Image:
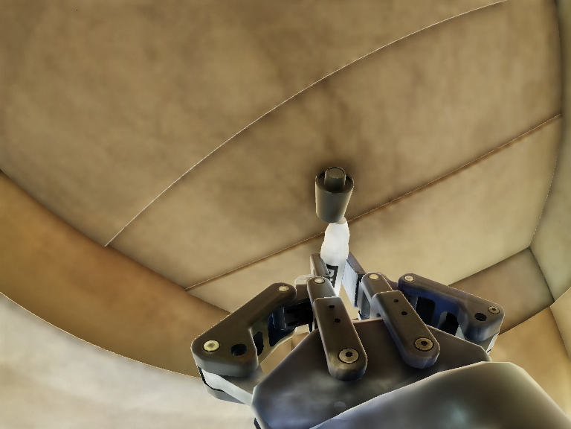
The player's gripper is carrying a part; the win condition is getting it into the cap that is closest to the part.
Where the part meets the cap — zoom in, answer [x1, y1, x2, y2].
[290, 170, 400, 280]
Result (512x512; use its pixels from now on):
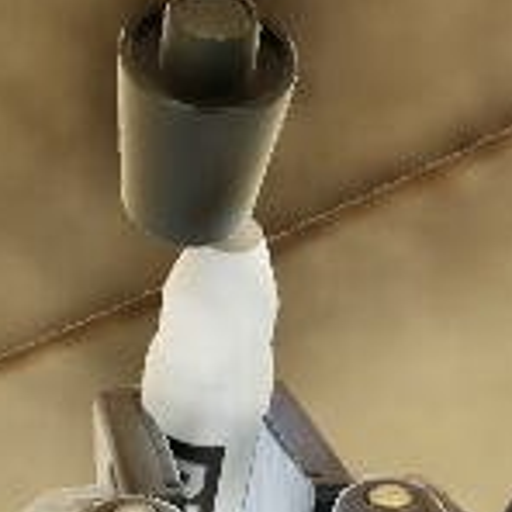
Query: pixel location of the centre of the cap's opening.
(187, 199)
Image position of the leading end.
(230, 232)
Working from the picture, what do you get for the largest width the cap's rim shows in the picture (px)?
124 px
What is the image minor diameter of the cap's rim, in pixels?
90 px
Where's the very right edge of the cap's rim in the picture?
(248, 210)
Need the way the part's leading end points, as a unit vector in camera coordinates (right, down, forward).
[-0.02, -0.80, -0.60]
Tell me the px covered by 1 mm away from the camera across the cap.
6.1
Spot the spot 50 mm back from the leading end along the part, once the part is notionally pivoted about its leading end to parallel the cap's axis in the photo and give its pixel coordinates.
(183, 449)
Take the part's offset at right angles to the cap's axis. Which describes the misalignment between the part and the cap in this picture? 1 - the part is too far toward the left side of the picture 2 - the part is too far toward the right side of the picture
2
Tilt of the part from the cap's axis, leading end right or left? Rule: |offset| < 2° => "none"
Left
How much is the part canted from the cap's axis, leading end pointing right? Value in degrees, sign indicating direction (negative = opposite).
-2
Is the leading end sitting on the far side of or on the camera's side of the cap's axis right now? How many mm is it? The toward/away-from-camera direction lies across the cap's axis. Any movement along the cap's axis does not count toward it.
Camera's side, 0.2 mm
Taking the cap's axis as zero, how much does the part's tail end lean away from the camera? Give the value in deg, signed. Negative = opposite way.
-10
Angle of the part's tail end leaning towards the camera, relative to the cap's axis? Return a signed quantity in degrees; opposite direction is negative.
+10
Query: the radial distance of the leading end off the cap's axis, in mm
5.7 mm
